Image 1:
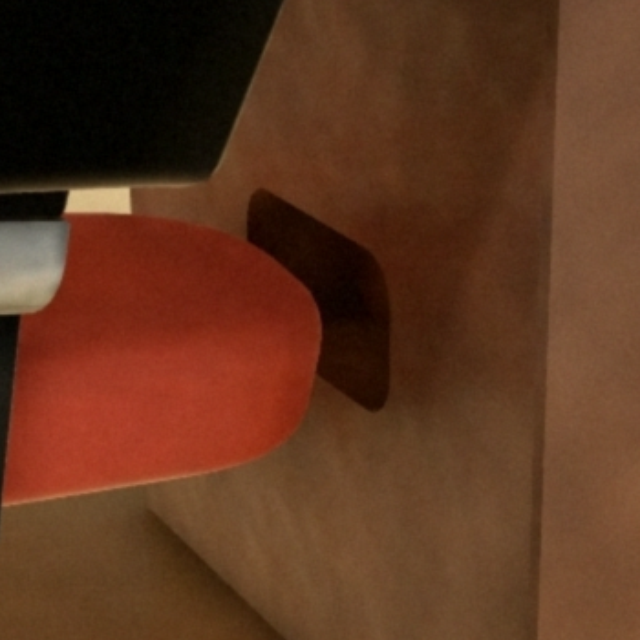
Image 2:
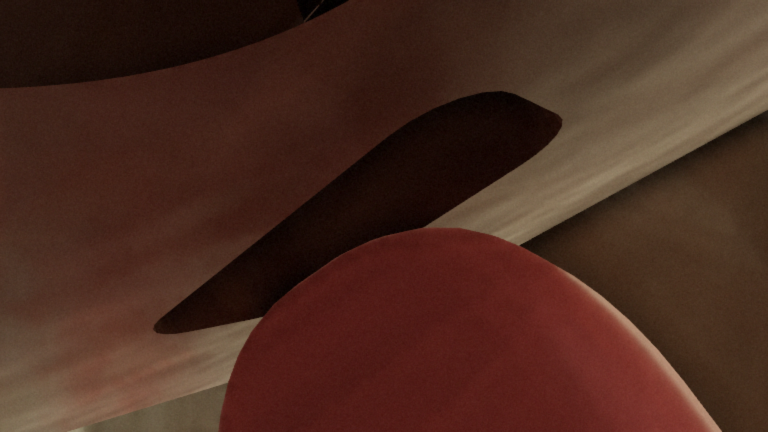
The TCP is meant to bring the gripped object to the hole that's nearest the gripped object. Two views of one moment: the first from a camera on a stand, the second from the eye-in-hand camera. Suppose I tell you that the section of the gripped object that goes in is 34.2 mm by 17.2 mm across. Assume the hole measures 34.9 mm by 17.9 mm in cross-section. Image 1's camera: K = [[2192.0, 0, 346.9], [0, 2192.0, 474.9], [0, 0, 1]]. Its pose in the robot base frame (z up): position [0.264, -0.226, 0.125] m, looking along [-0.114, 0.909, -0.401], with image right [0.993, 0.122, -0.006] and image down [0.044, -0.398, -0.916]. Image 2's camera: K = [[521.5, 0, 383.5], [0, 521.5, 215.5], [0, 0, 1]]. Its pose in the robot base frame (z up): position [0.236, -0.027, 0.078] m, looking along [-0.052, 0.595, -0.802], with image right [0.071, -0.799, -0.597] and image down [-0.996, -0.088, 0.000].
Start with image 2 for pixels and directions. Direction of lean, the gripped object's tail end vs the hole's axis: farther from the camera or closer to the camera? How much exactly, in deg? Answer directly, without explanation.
closer, 10°

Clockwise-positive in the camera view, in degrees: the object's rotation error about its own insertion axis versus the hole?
10°

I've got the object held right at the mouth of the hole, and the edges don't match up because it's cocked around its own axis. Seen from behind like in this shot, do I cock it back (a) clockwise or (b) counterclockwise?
b

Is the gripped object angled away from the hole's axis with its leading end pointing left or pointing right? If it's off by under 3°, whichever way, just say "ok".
ok

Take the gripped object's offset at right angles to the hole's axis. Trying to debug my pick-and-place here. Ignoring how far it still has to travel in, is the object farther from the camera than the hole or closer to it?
Farther

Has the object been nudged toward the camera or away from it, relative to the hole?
Away from it
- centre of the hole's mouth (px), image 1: (314, 296)
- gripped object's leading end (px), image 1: (283, 331)
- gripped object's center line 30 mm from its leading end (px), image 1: (37, 349)
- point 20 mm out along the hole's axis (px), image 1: (144, 325)
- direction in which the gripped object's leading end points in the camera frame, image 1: [0.83, -0.10, 0.55]
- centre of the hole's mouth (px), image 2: (345, 239)
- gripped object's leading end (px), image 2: (360, 278)
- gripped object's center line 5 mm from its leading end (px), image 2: (382, 330)
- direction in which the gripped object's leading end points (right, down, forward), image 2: [-0.38, -0.81, 0.45]
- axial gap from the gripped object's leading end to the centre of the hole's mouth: 0.20 cm
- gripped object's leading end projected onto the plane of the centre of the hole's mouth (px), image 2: (352, 257)
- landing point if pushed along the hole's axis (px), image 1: (299, 328)
